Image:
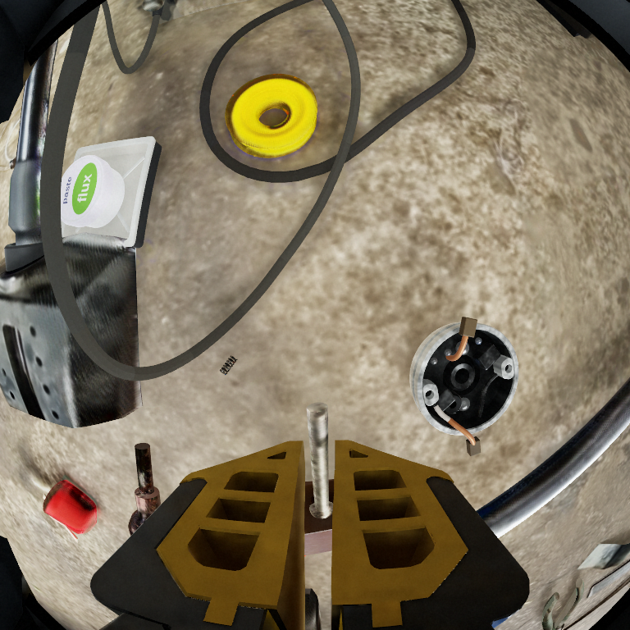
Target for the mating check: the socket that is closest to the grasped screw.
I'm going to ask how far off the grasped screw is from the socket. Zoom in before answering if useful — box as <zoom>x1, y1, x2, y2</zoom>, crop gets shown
<zoom>260, 460, 360, 560</zoom>
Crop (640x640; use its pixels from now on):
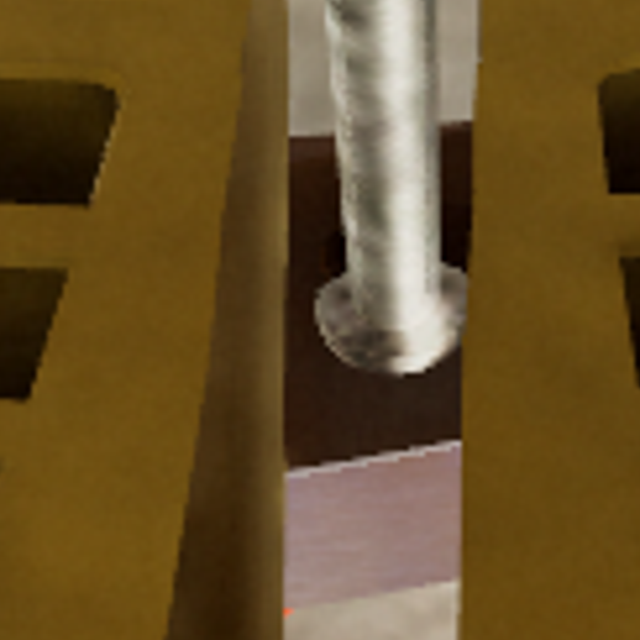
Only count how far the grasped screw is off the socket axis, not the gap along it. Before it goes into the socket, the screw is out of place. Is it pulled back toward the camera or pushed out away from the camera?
Pulled back
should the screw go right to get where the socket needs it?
yes
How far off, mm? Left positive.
2 mm
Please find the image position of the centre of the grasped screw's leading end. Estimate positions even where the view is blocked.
(398, 325)
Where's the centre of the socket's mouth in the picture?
(421, 268)
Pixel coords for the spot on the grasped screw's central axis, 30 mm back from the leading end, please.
(387, 98)
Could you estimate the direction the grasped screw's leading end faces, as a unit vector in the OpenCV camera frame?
[0.04, 0.85, 0.52]
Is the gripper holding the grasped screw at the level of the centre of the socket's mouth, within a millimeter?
No
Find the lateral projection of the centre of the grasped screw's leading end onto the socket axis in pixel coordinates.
(420, 249)
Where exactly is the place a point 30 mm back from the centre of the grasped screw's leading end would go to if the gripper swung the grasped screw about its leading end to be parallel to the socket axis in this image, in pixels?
(375, 113)
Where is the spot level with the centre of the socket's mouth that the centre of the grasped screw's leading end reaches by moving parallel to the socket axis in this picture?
(400, 343)
